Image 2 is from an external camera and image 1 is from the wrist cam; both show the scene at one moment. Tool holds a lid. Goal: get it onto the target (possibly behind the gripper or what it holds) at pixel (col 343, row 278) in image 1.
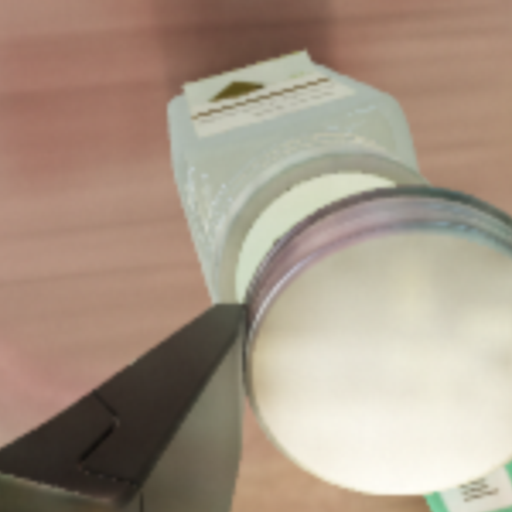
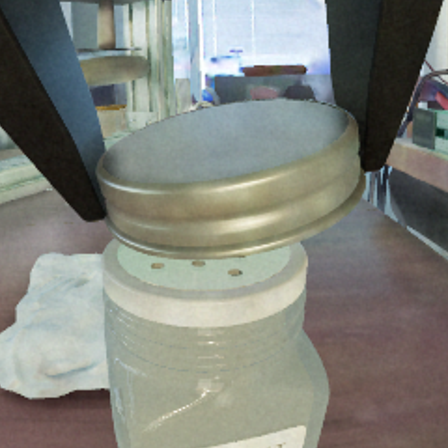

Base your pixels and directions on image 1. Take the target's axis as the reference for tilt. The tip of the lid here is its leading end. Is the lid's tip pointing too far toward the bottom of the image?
No
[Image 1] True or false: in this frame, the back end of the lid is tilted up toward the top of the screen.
False
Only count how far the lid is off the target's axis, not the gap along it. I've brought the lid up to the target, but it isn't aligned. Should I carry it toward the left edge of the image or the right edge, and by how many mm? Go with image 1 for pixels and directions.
The left edge, 5.2 mm
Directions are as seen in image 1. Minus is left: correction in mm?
-5.2 mm
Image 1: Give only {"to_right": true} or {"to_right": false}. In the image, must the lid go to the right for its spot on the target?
{"to_right": false}
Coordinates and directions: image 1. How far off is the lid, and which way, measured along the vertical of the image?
3.7 mm toward the bottom
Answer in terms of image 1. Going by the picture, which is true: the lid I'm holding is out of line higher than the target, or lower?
lower
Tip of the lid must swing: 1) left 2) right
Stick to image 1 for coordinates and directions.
1
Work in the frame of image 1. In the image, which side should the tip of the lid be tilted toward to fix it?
Left
